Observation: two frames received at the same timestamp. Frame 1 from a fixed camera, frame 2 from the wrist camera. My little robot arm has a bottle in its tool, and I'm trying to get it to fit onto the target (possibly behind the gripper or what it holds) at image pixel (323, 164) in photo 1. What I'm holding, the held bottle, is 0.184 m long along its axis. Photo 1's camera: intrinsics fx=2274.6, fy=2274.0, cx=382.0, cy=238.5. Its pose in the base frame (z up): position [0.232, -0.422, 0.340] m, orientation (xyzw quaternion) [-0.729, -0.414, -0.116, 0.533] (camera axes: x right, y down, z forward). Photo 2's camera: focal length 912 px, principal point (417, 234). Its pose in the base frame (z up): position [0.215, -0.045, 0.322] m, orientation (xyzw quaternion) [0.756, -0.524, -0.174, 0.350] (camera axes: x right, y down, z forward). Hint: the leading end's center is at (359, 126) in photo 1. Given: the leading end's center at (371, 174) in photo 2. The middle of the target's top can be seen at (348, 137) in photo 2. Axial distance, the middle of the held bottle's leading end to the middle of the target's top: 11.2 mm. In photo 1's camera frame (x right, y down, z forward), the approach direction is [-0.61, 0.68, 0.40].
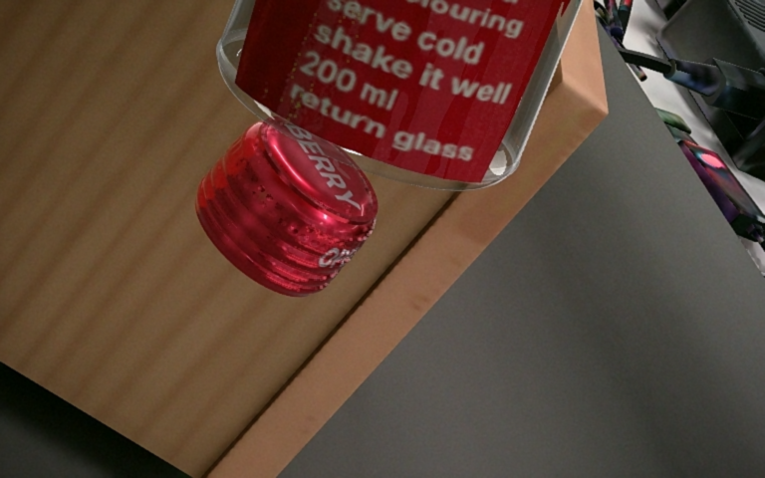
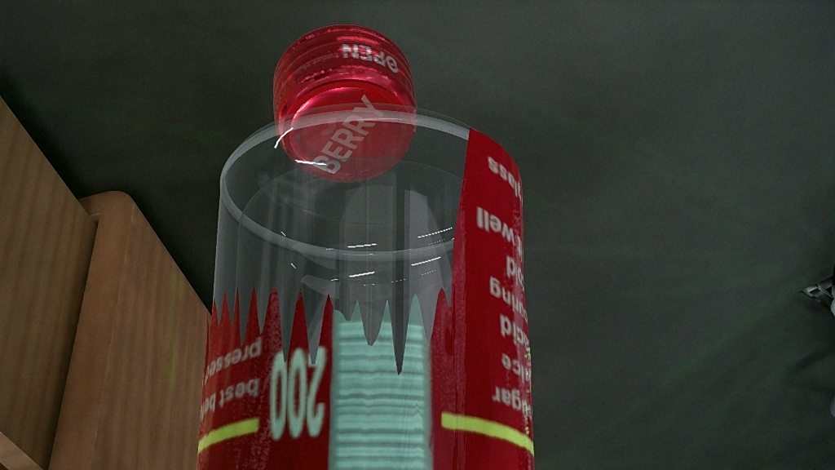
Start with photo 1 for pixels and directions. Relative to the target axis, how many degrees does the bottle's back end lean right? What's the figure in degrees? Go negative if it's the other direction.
-18
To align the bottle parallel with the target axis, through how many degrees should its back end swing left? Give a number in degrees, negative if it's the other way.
-18
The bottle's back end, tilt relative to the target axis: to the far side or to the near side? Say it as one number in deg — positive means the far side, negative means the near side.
4
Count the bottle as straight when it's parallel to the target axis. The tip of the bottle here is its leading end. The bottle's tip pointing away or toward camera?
toward
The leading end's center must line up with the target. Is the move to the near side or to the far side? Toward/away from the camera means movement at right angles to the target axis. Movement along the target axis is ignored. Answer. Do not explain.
Far side
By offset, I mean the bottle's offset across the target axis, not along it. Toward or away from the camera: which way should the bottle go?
Away from the camera
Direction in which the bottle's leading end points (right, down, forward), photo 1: [-0.36, 0.87, 0.33]
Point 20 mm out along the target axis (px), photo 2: (354, 209)
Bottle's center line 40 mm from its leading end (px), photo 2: (367, 386)
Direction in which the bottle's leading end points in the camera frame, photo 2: [-0.01, -0.90, 0.44]
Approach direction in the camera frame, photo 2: [-0.10, -0.71, 0.69]
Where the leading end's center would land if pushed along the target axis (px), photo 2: (367, 135)
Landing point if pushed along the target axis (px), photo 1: (319, 173)
